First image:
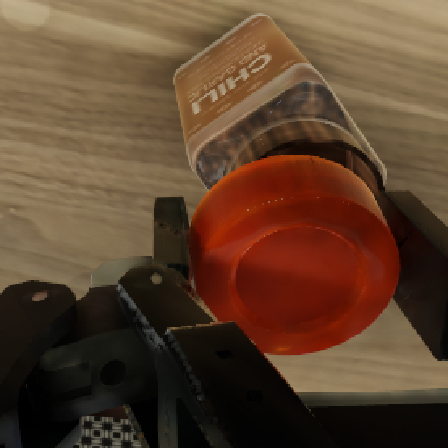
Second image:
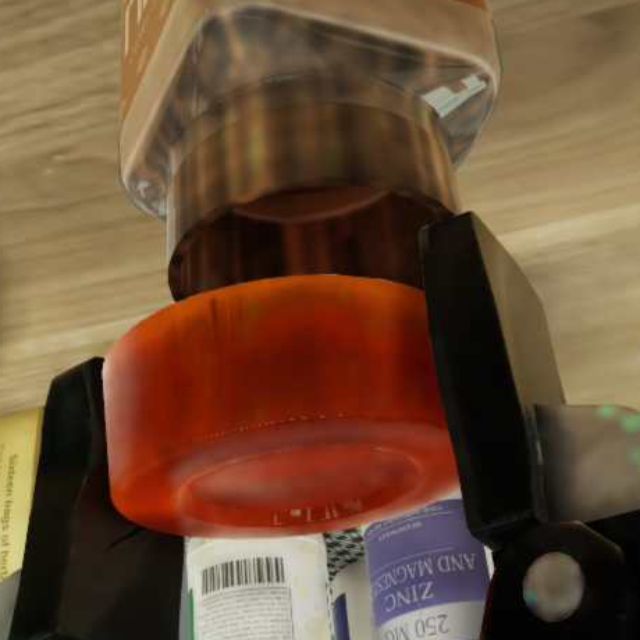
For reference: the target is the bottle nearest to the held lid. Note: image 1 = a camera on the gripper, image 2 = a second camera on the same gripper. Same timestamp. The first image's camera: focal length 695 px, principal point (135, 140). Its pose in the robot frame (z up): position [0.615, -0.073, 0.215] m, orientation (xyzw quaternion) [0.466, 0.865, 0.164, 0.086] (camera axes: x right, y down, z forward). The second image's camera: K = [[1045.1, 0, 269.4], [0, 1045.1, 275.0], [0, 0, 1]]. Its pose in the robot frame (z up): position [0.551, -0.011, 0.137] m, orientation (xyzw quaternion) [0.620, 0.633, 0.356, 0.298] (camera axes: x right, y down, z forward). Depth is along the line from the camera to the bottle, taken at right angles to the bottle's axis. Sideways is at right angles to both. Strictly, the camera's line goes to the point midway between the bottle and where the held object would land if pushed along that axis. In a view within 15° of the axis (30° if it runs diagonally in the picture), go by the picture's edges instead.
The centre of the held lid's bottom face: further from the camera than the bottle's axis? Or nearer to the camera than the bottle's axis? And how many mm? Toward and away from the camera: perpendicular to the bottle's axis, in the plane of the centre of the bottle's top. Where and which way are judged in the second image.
further, 6 mm
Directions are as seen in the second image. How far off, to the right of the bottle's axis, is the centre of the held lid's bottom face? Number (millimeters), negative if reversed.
-5
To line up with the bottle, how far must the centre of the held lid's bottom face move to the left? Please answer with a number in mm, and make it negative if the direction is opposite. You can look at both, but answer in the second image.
-5
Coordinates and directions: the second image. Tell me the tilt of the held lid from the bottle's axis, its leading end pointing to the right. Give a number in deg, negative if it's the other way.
-2
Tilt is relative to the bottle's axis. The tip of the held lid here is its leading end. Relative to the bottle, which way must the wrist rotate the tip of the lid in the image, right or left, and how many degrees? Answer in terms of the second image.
Right, 2 degrees
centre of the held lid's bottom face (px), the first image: (283, 237)
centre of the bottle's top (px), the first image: (308, 208)
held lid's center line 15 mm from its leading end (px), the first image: (296, 278)
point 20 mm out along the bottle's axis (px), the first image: (330, 250)
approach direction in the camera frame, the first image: [0.00, -0.36, 0.93]
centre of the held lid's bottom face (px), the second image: (284, 362)
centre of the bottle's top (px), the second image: (319, 274)
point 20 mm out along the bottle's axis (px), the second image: (335, 421)
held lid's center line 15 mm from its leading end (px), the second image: (298, 479)
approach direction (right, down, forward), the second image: [-0.06, -0.82, 0.57]
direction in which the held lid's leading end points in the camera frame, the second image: [-0.10, -0.87, 0.48]
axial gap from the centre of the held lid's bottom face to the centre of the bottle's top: 8 mm
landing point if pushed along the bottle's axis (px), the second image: (279, 306)
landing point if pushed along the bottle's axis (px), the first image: (276, 220)
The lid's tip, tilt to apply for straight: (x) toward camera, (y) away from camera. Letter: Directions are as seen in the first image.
y
